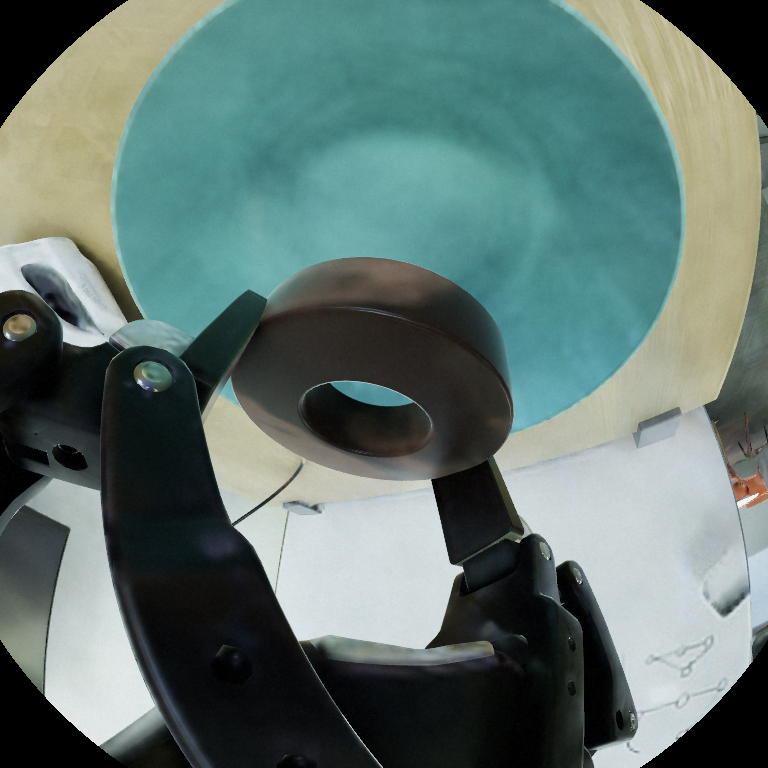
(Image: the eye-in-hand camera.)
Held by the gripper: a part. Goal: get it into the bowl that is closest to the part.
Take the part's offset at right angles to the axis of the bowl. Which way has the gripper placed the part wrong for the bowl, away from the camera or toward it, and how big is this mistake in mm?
Away from the camera, 17.4 mm.
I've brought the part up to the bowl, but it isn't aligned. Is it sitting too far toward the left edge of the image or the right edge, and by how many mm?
The left edge, 1.2 mm
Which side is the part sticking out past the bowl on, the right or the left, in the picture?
left
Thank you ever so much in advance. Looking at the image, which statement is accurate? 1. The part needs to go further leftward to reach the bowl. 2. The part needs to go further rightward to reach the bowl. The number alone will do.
2
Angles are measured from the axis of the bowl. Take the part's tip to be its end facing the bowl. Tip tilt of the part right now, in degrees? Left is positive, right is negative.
-5°
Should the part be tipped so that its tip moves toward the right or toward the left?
Its tip should move toward the left.
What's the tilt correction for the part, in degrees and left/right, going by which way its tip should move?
5° left
